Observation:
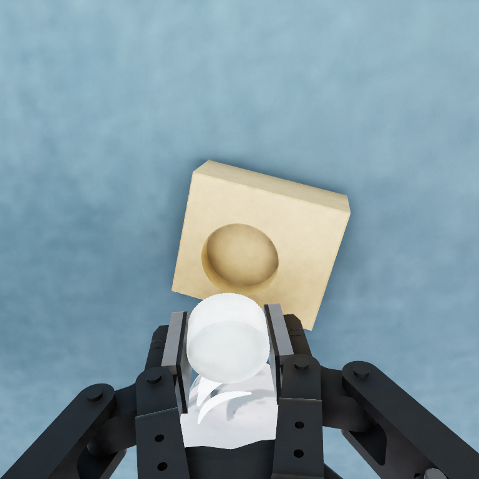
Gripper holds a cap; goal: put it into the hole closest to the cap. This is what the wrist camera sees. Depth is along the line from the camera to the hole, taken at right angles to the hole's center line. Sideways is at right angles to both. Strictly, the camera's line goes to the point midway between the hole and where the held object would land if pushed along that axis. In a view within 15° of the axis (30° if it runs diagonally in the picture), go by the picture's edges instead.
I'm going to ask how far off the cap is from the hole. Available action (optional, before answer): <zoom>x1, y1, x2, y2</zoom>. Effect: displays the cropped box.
<zoom>90, 140, 350, 400</zoom>
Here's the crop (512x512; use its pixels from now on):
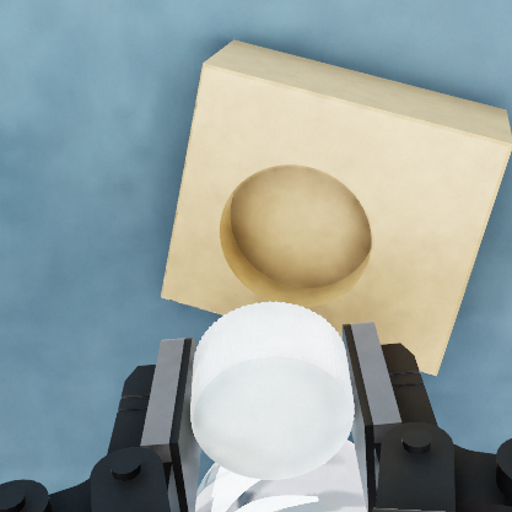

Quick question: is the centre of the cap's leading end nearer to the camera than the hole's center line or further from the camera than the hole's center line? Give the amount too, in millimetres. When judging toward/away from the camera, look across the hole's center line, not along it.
further, 15 mm

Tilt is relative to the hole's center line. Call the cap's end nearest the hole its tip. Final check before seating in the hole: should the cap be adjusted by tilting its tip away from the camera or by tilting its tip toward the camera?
It should be adjusted by tilting its tip 1.6° away from the camera.

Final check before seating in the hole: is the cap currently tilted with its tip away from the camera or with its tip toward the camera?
It is tilted with its tip 1.6° toward the camera.

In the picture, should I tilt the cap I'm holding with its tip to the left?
No

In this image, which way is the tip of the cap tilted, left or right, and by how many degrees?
Left, 14.1 degrees

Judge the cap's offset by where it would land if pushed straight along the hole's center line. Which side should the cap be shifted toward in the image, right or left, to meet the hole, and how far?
Left, 6 mm

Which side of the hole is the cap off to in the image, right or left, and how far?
Right, 6 mm

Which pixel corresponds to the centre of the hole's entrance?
(294, 238)

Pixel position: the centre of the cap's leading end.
(270, 365)

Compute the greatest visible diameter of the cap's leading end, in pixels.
154 px

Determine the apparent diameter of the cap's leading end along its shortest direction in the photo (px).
124 px

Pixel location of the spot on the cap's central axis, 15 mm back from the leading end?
(272, 412)

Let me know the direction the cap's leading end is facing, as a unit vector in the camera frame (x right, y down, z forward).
[-0.05, -0.45, 0.89]

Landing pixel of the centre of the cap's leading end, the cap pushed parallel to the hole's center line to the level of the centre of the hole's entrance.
(295, 299)

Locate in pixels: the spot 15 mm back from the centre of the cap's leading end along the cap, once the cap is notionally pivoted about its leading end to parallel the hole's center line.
(255, 404)
